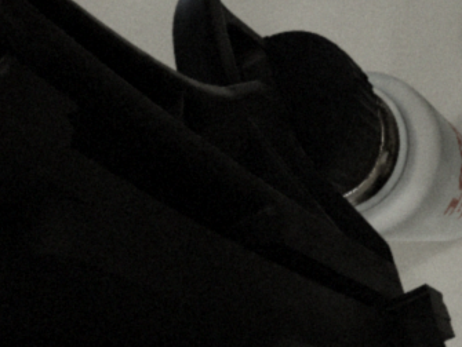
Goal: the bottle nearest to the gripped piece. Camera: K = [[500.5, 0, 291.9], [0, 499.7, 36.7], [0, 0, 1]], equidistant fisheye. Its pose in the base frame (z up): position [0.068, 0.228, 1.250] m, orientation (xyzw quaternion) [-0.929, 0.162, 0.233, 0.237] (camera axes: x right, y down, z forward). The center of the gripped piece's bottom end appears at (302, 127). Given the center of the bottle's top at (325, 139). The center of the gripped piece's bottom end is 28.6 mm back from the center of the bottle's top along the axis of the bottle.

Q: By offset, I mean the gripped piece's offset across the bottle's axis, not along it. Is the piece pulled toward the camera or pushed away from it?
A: pulled
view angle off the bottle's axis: 29.7°

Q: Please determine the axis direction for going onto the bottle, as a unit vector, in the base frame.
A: [0.00, 0.00, -1.00]

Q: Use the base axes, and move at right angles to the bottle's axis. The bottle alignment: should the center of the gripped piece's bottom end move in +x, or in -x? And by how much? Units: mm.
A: -x, 3.5 mm
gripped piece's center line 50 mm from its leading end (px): (226, 83)
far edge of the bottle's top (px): (277, 119)

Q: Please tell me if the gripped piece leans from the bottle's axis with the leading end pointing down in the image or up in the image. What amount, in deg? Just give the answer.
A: down, 3.7°

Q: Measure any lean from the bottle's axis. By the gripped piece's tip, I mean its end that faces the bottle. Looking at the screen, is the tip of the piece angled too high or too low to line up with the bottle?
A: Too low
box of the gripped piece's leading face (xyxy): [235, 51, 380, 210]
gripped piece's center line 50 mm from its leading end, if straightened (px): (226, 94)

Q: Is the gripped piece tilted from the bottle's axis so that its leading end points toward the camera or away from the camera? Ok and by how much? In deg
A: toward, 2.8°

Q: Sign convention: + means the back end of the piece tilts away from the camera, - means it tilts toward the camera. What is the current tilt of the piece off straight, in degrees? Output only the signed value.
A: +2.8
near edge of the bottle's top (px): (379, 162)

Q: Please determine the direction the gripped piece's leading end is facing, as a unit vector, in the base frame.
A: [0.00, -0.08, -1.00]
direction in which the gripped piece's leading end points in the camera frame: [0.52, 0.43, 0.74]
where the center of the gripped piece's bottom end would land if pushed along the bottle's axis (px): (333, 141)
